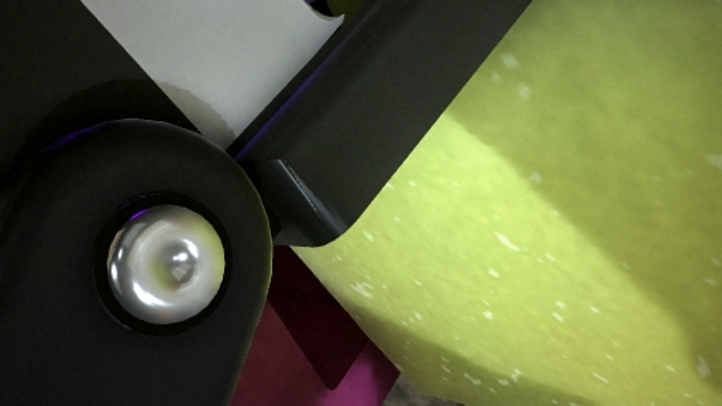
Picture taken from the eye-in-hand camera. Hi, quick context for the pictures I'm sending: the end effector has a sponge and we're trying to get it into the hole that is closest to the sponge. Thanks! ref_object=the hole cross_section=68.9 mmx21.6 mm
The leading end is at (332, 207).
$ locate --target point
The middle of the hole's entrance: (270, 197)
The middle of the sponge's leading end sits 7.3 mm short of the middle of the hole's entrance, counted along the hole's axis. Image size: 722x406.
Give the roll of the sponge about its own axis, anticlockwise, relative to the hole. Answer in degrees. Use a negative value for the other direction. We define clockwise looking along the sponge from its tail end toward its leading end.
4
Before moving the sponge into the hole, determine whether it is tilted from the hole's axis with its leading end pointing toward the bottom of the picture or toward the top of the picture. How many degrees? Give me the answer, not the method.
down, 1 degree
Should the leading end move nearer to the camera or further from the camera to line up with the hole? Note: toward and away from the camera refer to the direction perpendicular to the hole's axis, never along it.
nearer
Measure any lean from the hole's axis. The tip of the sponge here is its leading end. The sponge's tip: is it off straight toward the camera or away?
Away, by 14°.
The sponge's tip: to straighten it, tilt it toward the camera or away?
Toward, by 14°.
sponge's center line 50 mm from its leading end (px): (600, 197)
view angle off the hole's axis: 43 degrees
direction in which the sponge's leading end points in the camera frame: [-0.58, 0.02, 0.81]
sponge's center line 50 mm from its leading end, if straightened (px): (655, 200)
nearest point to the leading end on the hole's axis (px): (303, 196)
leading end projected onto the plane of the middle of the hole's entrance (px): (298, 208)
